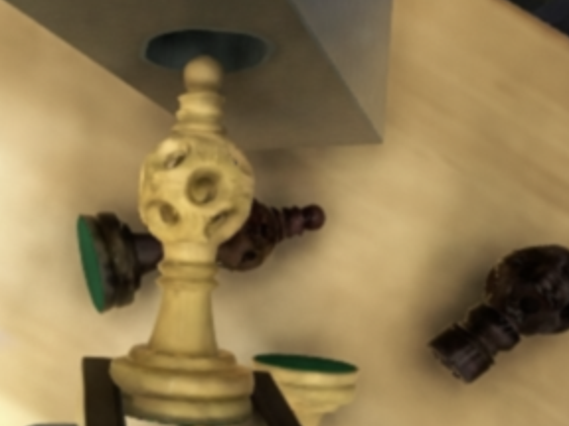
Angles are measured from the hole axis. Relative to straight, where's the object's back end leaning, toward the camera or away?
It's leaning away from the camera.

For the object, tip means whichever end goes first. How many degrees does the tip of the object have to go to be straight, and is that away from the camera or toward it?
5°, away from the camera

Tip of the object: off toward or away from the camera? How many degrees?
Toward, 5°
